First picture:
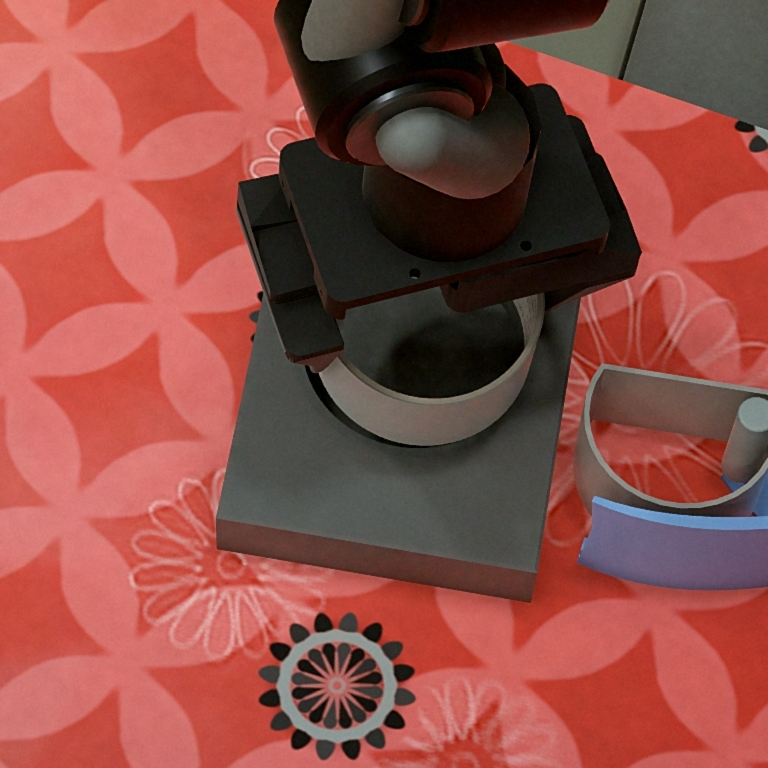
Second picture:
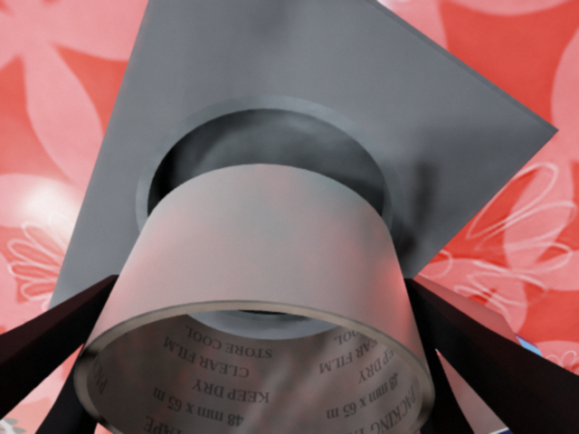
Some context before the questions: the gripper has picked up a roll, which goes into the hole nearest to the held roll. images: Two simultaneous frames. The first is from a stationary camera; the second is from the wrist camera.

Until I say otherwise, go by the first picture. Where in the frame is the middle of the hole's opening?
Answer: (415, 345)
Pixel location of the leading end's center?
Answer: (422, 341)
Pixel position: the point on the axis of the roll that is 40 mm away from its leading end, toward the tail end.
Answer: (430, 303)
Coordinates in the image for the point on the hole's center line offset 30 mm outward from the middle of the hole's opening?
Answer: (418, 309)
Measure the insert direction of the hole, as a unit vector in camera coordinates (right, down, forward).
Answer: [-0.04, 0.44, 0.90]
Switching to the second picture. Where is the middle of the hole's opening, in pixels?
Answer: (270, 229)
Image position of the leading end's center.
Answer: (268, 272)
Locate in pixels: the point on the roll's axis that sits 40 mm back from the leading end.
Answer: (257, 390)
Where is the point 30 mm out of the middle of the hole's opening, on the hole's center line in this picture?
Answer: (265, 286)
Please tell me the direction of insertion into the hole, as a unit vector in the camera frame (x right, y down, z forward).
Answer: [0.00, -0.53, 0.85]
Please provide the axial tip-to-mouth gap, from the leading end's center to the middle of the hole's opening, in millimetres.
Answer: 15.8 mm
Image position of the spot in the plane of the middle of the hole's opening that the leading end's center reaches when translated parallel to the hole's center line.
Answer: (270, 243)
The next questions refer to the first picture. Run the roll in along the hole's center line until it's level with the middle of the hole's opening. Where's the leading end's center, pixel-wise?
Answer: (420, 360)
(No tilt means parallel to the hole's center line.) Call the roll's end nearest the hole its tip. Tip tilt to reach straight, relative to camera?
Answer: 6.3° toward the camera.
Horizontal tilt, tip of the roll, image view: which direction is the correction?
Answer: Right
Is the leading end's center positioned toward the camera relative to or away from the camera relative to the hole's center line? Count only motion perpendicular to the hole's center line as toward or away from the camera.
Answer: Toward
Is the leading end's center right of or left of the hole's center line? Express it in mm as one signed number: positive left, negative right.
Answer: -2.6
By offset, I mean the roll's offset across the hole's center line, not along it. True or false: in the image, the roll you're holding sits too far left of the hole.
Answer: False
